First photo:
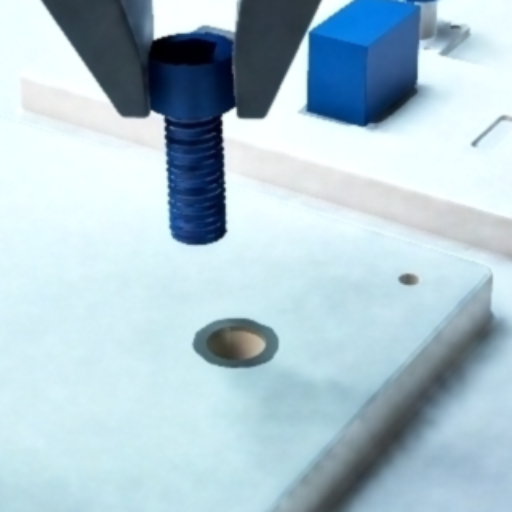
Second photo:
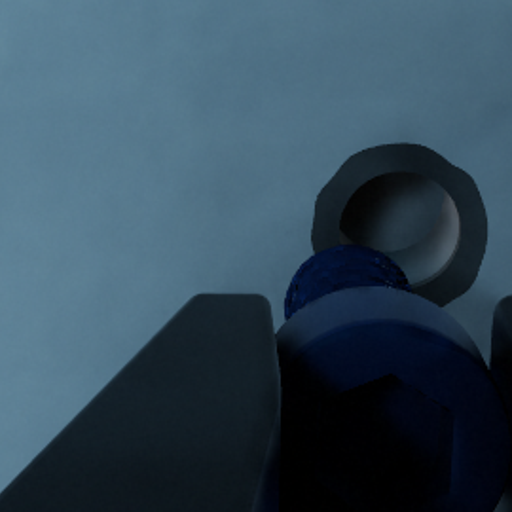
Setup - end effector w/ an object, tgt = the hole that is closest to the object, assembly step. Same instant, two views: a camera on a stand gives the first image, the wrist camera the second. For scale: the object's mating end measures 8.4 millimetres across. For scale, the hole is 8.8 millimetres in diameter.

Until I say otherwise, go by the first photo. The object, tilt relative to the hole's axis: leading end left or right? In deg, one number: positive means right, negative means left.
1

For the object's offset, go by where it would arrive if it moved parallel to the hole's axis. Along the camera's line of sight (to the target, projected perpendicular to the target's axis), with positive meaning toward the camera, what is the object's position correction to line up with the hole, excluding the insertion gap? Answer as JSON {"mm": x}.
{"mm": 0.6}

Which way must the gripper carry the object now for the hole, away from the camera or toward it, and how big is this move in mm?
Toward the camera, 0.6 mm.

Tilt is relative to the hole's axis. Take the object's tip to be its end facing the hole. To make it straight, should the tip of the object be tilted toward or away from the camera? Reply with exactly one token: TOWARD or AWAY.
AWAY

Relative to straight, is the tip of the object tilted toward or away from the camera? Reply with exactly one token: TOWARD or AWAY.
TOWARD
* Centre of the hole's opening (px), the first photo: [236, 342]
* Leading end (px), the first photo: [198, 232]
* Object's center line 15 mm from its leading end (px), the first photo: [194, 136]
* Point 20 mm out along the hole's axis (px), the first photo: [235, 226]
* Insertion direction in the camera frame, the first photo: [0.00, 0.87, 0.50]
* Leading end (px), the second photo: [348, 306]
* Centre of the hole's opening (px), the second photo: [400, 230]
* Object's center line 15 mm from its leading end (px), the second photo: [366, 368]
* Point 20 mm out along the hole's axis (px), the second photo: [434, 316]
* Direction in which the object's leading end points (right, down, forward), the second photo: [0.03, -0.07, 1.00]
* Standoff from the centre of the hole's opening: 18.8 mm
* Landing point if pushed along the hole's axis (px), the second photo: [327, 227]
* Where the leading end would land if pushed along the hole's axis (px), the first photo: [200, 341]

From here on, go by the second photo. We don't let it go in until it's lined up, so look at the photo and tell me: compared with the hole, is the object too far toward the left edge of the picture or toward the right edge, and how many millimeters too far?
Toward the left edge, 4.9 mm
